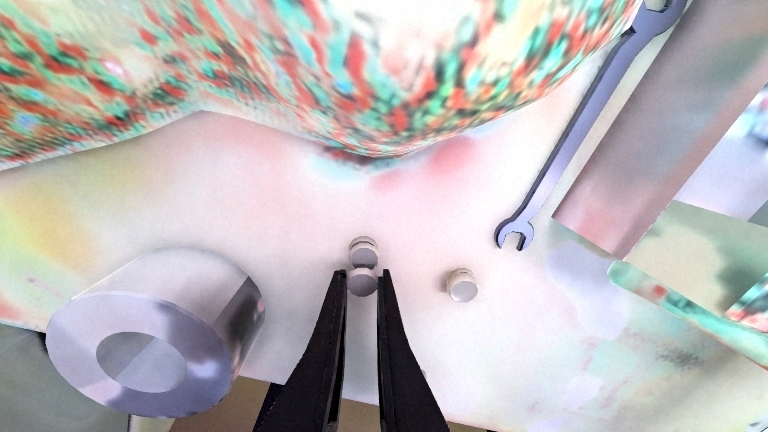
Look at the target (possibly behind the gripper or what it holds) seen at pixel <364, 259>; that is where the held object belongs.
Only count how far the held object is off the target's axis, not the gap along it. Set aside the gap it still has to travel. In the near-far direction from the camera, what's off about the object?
It's too far from the camera.

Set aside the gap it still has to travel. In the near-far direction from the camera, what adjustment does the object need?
Move it nearer the camera.

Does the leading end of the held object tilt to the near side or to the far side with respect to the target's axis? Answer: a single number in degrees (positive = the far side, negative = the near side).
-5

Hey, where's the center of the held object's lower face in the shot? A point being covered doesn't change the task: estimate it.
(362, 279)

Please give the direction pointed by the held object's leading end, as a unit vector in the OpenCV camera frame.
[-0.04, -0.46, 0.89]

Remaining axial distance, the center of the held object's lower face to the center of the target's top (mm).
8.4 mm

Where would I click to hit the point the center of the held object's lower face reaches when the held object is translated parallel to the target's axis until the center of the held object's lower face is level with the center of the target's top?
(363, 269)
